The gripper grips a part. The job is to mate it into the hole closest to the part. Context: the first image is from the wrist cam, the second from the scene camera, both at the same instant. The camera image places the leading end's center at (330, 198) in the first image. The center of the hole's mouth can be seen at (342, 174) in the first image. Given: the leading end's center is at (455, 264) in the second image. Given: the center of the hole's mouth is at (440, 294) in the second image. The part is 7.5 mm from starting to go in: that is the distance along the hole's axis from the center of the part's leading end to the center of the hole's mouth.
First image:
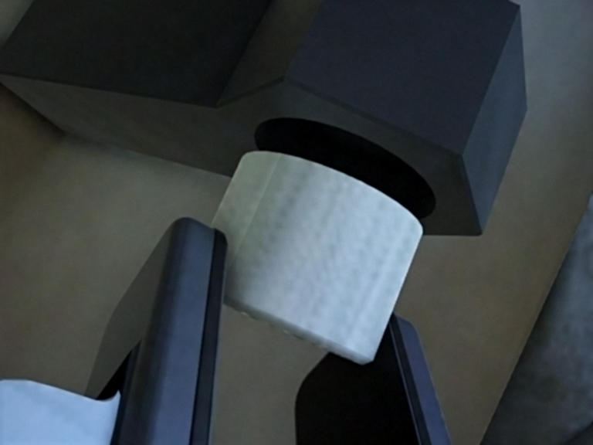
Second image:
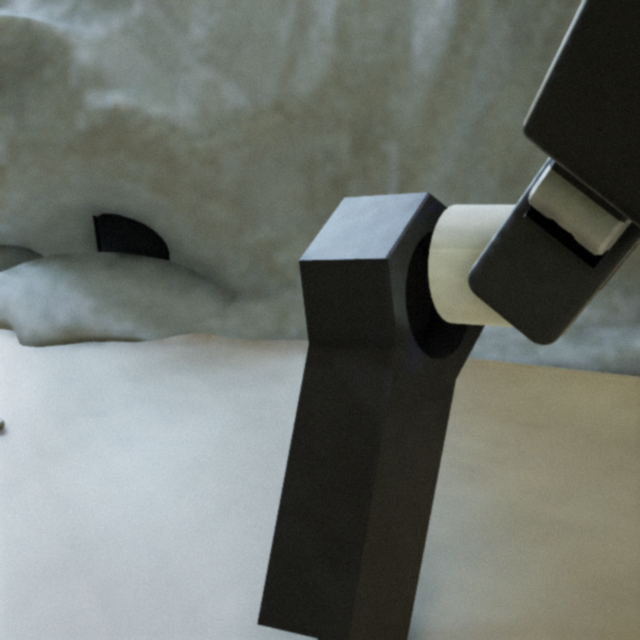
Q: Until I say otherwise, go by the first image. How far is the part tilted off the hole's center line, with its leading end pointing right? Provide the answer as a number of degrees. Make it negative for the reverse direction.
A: -1
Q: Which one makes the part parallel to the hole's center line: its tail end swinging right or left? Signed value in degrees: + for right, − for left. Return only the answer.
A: -1
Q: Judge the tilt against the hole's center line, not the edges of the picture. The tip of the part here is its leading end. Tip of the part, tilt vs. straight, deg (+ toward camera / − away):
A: 4°
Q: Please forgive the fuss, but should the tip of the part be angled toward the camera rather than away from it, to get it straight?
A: No
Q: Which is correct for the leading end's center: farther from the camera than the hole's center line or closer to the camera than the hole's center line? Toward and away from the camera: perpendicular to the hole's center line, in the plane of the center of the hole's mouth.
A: closer
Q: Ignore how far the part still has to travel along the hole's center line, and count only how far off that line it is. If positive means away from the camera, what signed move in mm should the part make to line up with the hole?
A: +9.1 mm
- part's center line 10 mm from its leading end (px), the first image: (301, 266)
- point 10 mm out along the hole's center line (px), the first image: (316, 231)
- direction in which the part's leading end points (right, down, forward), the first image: [0.39, -0.90, 0.19]
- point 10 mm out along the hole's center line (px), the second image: (479, 294)
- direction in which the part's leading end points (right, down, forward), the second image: [-0.84, -0.06, 0.54]
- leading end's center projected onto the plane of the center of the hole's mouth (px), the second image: (426, 264)
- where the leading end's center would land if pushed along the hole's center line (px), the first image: (350, 151)
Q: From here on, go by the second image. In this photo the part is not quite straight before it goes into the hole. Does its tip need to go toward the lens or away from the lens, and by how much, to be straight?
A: Away from the lens, 4°
